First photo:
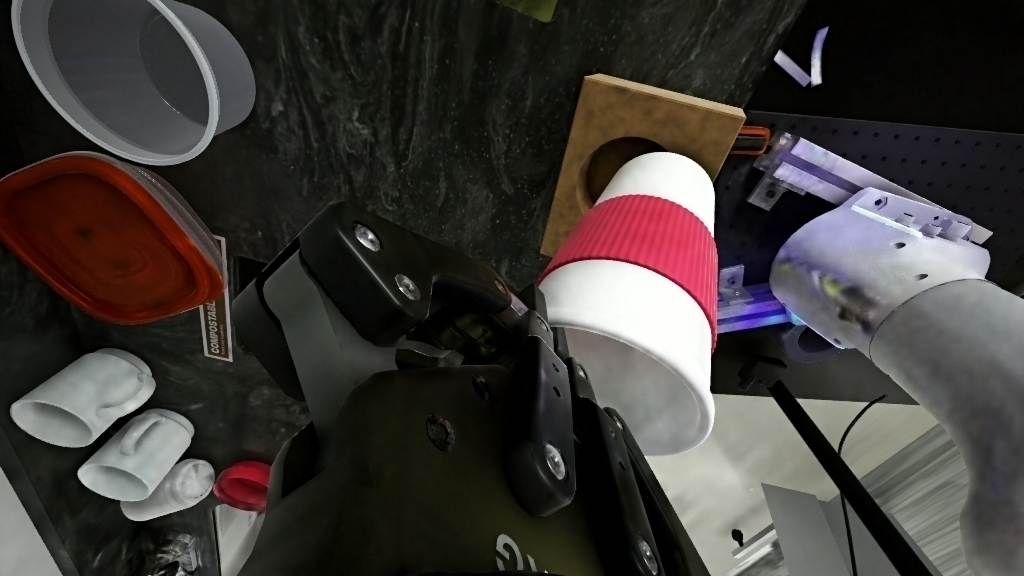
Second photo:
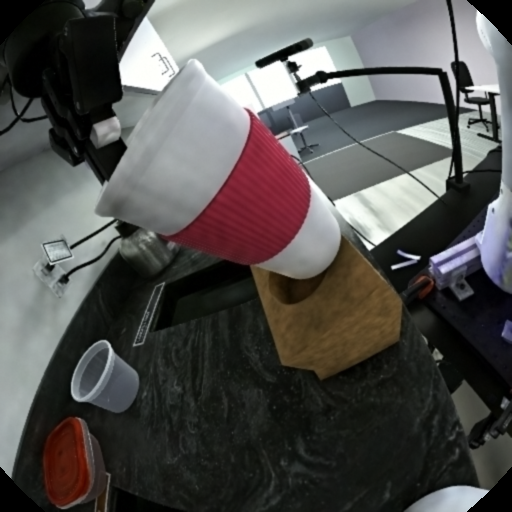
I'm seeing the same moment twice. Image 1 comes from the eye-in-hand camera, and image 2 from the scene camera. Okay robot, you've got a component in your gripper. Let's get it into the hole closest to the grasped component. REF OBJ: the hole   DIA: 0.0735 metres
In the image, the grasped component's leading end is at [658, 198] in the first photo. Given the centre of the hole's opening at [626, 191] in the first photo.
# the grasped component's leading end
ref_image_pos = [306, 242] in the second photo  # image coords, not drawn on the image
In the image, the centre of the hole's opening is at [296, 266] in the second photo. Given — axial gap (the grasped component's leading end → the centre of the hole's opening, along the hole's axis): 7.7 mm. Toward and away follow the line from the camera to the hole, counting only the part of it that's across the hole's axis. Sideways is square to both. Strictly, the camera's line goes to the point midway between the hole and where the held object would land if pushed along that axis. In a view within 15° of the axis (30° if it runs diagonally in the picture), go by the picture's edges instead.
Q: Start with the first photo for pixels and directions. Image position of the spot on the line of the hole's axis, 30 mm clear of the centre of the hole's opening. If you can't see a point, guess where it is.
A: [618, 204]

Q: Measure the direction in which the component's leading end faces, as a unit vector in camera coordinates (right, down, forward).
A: [0.42, -0.66, 0.63]

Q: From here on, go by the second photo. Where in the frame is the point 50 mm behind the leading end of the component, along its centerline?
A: [272, 218]

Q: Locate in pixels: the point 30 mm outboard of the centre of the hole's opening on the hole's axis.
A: [273, 251]

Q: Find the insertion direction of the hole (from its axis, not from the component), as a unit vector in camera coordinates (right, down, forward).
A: [0.74, 0.44, 0.51]

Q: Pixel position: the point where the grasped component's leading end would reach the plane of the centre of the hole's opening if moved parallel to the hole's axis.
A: [311, 246]

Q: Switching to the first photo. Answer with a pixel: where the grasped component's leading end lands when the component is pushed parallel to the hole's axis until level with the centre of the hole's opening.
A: [659, 195]

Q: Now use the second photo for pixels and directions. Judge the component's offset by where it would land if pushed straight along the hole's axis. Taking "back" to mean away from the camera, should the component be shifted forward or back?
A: back

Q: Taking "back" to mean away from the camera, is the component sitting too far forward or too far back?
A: too far forward

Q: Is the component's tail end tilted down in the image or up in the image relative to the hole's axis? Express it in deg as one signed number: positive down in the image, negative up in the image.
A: 2

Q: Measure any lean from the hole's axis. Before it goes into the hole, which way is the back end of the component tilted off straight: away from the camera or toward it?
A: The back end is tilted 13° toward the camera.

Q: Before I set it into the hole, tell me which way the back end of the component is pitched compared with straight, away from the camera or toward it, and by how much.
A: Toward the camera by 13°

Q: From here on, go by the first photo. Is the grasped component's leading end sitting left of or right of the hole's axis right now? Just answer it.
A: Right

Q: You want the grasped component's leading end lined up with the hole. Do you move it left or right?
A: Left
